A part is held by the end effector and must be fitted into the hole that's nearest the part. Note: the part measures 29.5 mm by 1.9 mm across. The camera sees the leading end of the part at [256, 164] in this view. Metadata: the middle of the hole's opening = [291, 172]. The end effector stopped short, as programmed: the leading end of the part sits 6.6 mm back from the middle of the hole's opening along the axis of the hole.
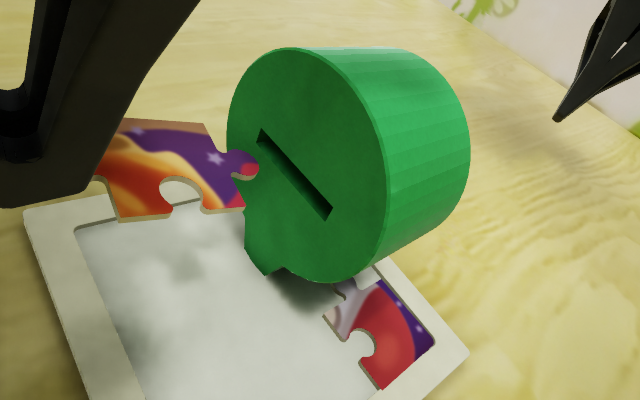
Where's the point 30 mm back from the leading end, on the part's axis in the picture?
[146, 165]

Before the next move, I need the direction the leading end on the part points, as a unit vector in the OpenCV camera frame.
[0.72, -0.06, 0.69]

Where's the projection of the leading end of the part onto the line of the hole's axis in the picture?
[273, 178]

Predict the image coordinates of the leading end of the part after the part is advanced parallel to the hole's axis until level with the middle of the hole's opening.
[274, 160]

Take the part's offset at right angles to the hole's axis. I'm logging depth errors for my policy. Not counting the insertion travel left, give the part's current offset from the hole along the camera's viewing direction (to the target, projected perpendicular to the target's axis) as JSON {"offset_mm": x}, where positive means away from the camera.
{"offset_mm": 6.2}

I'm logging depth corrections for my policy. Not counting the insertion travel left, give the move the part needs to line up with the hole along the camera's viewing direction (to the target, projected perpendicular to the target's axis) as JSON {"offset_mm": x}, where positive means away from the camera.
{"offset_mm": -6.2}

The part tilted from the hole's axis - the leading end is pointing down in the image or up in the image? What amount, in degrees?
Down, 11°

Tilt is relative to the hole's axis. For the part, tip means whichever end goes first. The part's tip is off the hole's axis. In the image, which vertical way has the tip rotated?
Down

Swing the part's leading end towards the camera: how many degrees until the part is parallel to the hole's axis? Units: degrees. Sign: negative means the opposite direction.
2

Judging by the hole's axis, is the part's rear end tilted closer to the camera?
Yes

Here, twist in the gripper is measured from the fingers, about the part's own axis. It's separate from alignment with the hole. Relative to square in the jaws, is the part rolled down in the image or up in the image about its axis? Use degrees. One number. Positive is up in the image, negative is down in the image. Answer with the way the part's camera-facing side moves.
0

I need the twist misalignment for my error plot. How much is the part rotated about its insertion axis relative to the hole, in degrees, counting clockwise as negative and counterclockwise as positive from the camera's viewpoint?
-5°

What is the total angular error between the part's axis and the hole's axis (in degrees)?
11°
